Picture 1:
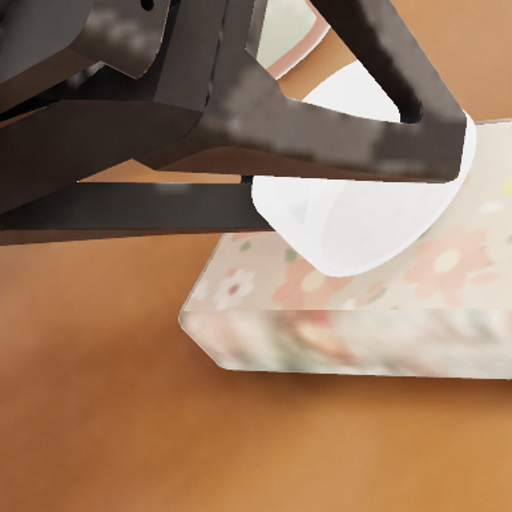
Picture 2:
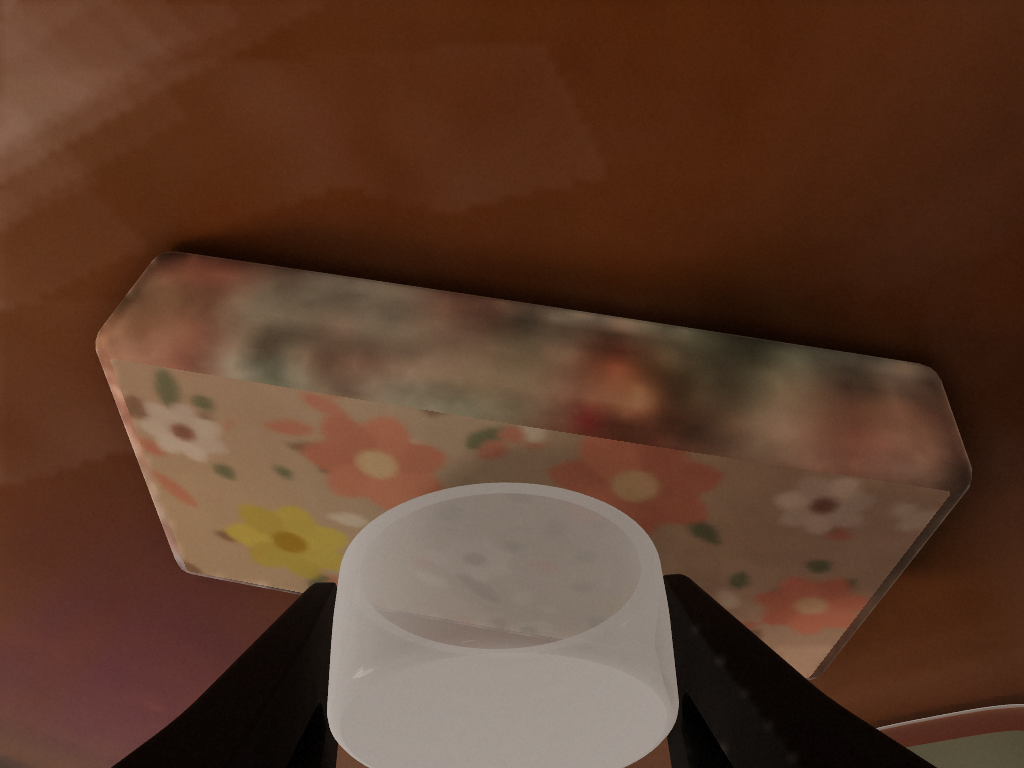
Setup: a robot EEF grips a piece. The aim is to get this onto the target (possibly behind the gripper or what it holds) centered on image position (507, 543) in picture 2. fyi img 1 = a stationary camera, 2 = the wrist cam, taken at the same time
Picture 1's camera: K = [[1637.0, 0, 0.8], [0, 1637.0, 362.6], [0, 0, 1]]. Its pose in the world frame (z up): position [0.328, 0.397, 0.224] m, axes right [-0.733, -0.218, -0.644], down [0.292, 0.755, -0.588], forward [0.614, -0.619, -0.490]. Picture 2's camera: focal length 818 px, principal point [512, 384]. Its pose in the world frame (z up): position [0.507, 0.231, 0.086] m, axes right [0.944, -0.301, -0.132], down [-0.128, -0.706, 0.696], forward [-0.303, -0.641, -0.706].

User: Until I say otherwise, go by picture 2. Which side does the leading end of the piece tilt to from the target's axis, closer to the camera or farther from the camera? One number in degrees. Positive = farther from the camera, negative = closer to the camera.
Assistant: 1
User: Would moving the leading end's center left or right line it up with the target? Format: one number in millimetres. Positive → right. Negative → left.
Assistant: 0
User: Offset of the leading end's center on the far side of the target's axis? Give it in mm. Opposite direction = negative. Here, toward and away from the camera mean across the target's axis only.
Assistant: 2
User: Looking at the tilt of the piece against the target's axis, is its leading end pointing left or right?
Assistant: left
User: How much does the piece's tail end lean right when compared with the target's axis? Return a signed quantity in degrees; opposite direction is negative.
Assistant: 9
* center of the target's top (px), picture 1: [397, 216]
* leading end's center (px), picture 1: [391, 193]
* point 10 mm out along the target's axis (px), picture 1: [372, 185]
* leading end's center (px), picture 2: [500, 580]
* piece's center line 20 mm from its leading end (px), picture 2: [504, 724]
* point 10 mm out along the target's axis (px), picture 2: [497, 606]
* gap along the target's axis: 5 mm
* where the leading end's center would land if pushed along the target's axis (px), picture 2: [505, 552]
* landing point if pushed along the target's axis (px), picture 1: [403, 207]
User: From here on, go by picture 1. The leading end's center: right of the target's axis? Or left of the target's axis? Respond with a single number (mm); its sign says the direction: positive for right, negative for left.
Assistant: 2
